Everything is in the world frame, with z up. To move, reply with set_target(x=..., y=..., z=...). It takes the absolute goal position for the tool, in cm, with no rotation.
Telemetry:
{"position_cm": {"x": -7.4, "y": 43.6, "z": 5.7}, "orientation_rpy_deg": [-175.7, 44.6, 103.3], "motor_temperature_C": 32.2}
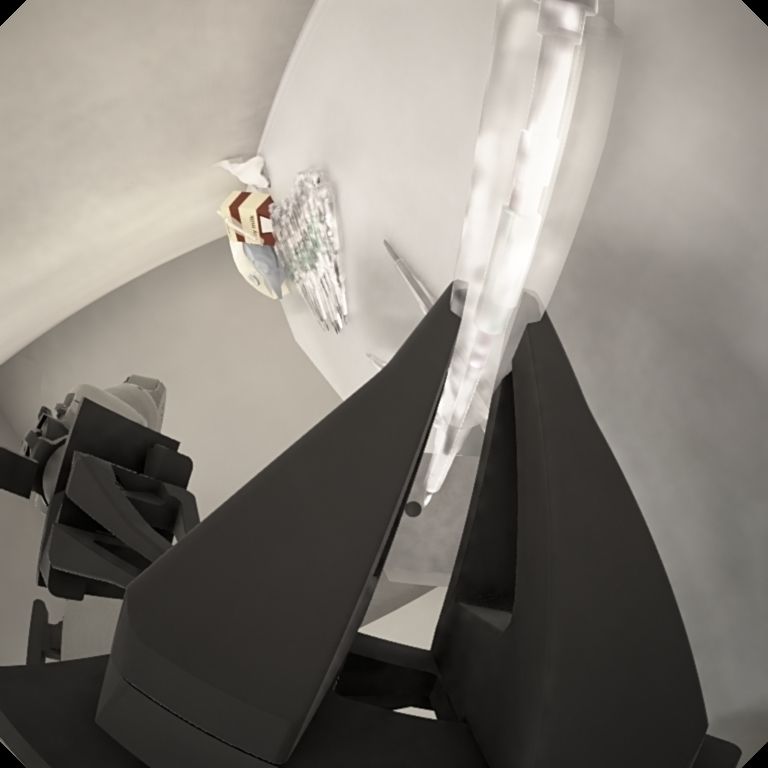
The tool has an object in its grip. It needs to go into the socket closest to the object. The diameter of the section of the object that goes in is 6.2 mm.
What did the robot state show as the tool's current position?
{"x": -7.4, "y": 43.6, "z": 5.7}
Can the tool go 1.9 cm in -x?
set_target(x=-9.3, y=43.6, z=5.7)
